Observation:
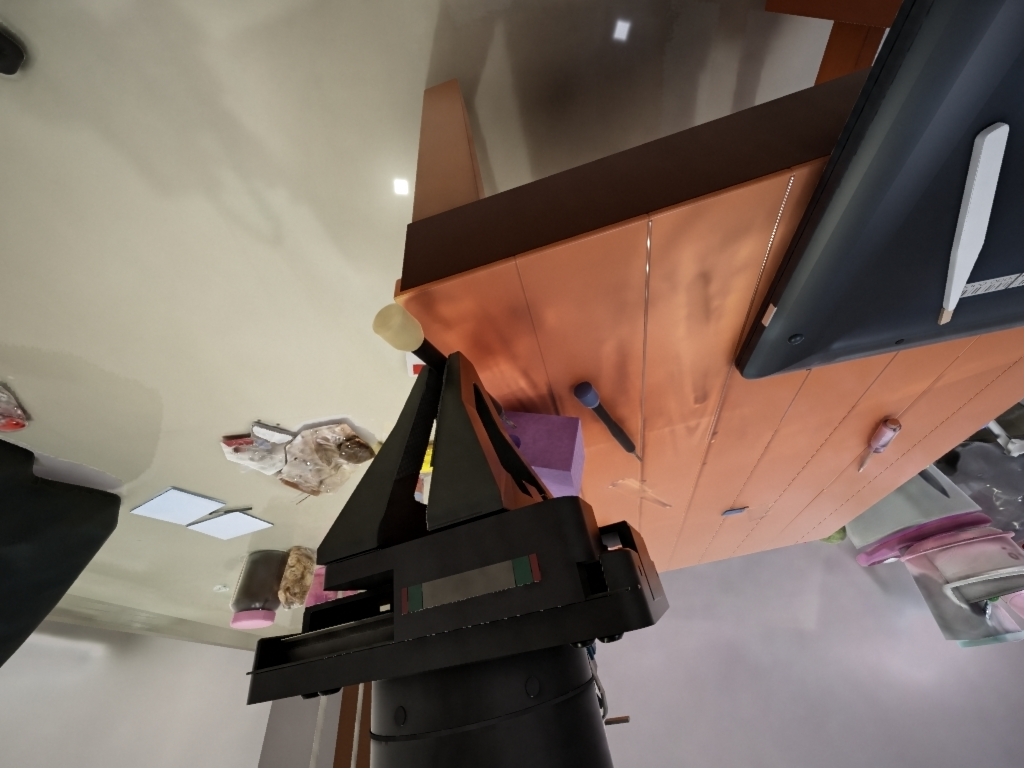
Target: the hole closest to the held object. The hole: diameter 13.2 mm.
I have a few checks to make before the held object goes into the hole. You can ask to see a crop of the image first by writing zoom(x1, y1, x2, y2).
zoom(470, 380, 570, 480)
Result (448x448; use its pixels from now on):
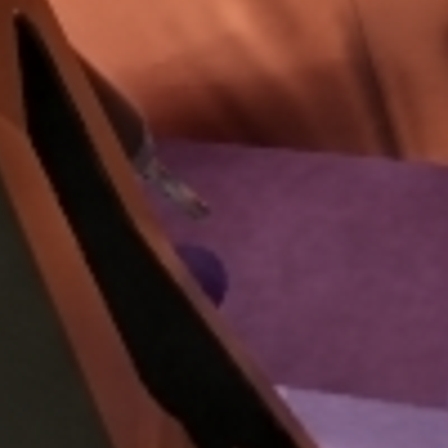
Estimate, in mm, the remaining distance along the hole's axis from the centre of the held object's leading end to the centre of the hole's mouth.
14 mm
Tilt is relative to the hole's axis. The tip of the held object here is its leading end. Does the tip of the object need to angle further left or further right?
Further left
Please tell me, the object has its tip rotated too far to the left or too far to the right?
Too far to the right.
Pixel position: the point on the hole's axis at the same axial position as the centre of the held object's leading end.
(156, 232)
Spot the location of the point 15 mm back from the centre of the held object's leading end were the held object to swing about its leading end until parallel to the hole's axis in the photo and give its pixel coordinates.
(183, 155)
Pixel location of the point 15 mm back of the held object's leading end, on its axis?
(160, 178)
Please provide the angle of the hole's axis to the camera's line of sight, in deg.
32
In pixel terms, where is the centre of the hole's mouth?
(180, 285)
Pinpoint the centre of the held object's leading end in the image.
(208, 219)
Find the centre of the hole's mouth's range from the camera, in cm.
22.5 cm
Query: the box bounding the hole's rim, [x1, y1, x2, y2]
[133, 243, 227, 329]
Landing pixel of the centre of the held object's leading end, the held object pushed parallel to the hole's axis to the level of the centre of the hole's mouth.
(229, 273)
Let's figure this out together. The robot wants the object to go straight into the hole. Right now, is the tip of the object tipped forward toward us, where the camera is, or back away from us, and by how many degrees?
Back away from us, 6 degrees.
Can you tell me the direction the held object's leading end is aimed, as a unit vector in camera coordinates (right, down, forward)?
[0.40, 0.43, 0.81]
